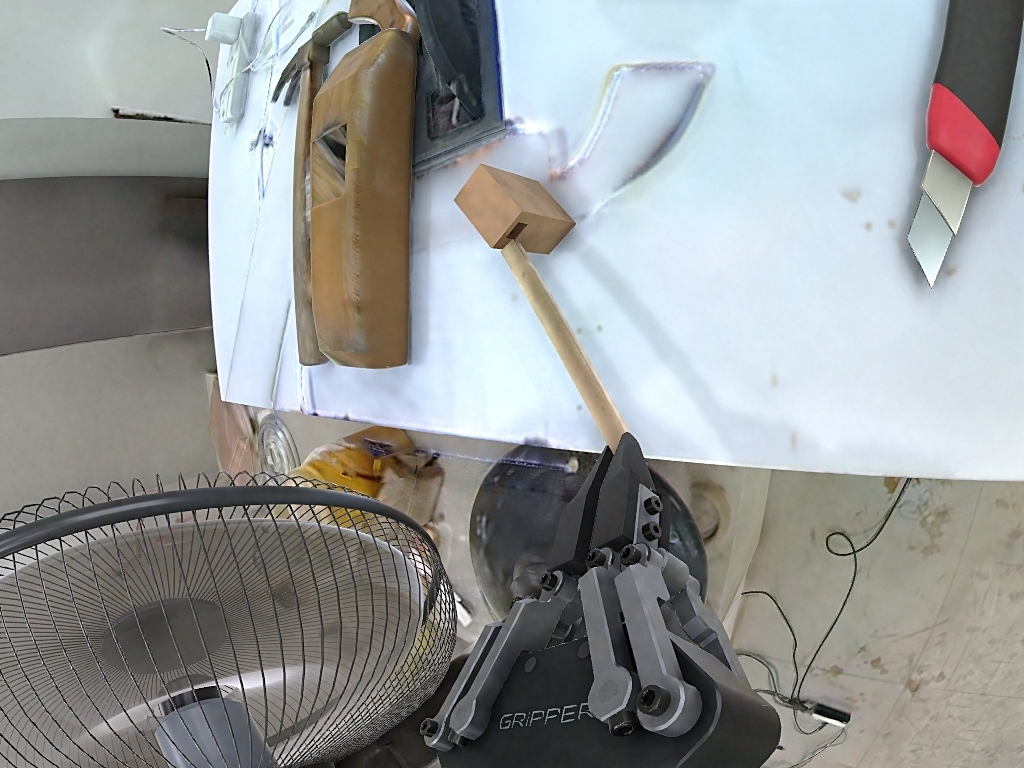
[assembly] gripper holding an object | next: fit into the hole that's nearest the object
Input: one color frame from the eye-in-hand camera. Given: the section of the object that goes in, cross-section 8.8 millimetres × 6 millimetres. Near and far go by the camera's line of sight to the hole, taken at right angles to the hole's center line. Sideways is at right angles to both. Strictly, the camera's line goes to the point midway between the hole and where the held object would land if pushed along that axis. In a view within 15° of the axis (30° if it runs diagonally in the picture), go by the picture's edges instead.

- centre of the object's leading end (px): (510, 246)
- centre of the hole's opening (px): (516, 231)
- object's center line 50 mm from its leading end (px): (560, 332)
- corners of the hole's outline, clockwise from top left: (518, 222), (528, 223), (514, 239), (505, 238)
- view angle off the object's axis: 54.2 deg
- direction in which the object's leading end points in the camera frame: [-0.41, -0.83, 0.37]
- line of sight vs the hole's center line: 60.8 deg
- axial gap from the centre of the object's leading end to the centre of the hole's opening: 3.7 mm
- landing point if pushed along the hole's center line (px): (505, 241)
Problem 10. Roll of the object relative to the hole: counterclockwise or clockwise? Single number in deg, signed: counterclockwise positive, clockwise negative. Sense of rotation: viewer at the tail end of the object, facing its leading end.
-8.2
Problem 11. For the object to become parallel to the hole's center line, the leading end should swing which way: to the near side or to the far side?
near side
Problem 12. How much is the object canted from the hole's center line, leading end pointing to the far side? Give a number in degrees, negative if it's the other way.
7.9
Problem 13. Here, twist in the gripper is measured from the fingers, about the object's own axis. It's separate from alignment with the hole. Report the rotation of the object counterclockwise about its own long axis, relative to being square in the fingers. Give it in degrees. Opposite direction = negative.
-8.6
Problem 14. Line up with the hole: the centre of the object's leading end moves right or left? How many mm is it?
right, 7.0 mm
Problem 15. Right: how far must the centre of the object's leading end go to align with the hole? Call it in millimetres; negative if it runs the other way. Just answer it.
7.0
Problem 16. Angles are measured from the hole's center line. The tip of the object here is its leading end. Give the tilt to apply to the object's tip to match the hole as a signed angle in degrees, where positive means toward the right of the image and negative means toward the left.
-6.0°
